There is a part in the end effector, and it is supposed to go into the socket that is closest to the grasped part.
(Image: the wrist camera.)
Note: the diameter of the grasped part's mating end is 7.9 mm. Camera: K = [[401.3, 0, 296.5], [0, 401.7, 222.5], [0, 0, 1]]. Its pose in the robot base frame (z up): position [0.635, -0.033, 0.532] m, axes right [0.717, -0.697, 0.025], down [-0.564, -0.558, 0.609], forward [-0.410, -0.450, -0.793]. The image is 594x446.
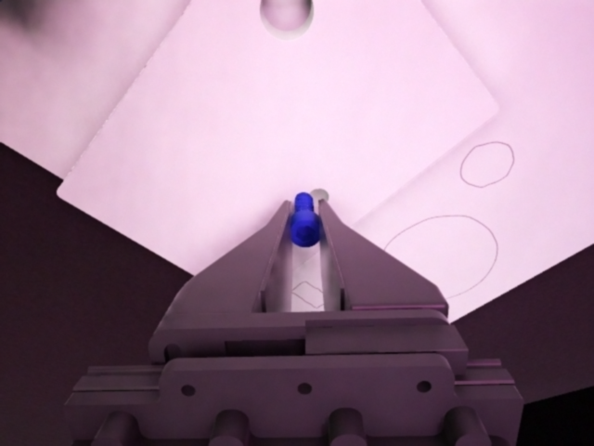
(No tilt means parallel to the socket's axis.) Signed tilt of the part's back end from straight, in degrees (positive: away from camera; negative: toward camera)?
-8°
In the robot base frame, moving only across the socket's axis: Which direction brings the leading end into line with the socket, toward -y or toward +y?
-y
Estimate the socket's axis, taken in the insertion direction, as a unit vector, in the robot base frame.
[0.00, 0.00, -1.00]
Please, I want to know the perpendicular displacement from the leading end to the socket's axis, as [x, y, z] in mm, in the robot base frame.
[4.9, -4.1, 0.0]
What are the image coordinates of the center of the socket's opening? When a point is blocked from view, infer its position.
[318, 197]
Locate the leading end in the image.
[303, 200]
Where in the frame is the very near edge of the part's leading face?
[302, 191]
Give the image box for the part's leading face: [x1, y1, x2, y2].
[294, 191, 313, 208]
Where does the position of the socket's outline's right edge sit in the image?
[328, 196]
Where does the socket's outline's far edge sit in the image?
[319, 205]
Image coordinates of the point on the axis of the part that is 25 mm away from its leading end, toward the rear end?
[305, 230]
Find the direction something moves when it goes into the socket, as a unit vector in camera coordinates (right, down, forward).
[-0.02, -0.61, 0.79]
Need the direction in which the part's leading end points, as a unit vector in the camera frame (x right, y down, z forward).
[-0.01, -0.50, 0.87]
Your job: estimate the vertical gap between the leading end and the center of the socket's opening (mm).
1.3 mm
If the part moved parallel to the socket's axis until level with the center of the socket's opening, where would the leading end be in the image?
[303, 198]
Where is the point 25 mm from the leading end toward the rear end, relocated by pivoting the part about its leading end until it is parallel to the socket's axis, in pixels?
[306, 237]
